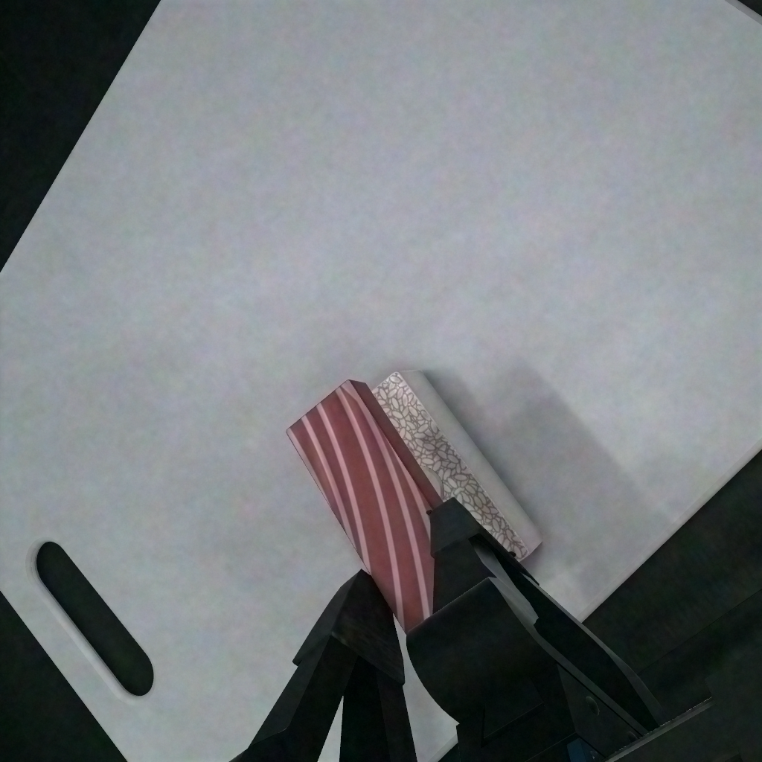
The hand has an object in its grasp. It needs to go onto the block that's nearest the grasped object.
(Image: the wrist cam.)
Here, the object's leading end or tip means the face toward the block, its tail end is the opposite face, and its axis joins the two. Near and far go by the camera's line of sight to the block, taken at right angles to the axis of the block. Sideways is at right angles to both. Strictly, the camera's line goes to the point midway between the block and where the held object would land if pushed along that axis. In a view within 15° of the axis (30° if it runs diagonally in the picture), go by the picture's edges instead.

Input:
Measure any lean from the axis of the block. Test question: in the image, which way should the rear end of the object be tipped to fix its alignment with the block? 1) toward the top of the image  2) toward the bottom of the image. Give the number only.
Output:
2
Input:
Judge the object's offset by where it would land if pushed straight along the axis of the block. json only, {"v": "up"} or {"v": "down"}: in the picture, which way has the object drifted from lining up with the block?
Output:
{"v": "down"}
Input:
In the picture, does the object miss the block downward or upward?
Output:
It misses downward in the picture.
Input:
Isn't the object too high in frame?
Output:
No
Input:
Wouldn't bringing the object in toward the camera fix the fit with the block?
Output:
No
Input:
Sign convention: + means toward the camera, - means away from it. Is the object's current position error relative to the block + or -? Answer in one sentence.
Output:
The error is +.
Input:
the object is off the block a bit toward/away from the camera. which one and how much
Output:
toward, 9 mm
